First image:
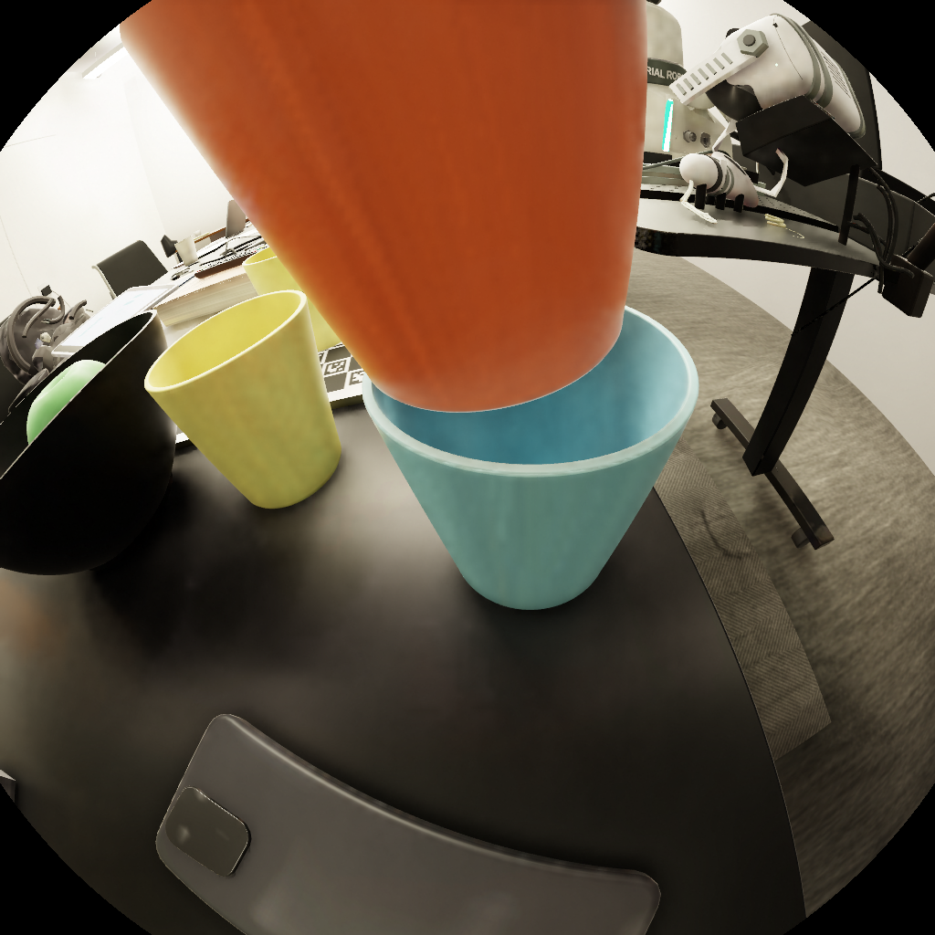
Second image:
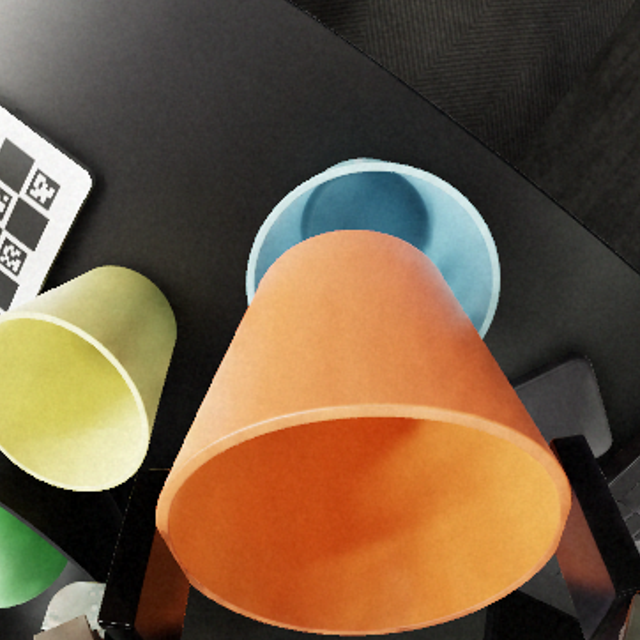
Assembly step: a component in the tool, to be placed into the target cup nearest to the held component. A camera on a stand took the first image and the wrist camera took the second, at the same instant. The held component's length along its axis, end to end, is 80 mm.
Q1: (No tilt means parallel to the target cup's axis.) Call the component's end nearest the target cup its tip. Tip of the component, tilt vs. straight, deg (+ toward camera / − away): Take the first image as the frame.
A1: -7.8°
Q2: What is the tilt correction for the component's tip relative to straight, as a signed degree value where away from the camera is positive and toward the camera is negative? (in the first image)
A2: -7.8°
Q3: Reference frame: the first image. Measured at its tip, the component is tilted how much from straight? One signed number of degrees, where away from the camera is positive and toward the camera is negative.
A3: +7.8°
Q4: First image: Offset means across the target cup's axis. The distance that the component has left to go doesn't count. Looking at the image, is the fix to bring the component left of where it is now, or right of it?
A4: The fix is to bring it right.
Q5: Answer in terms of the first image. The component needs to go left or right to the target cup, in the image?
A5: Right
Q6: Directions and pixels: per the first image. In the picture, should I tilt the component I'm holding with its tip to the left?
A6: Yes
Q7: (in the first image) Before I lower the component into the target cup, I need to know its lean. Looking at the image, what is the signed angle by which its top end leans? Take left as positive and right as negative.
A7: 6.5°
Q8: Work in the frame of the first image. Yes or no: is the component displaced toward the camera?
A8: No
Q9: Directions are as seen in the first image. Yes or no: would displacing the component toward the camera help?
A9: Yes
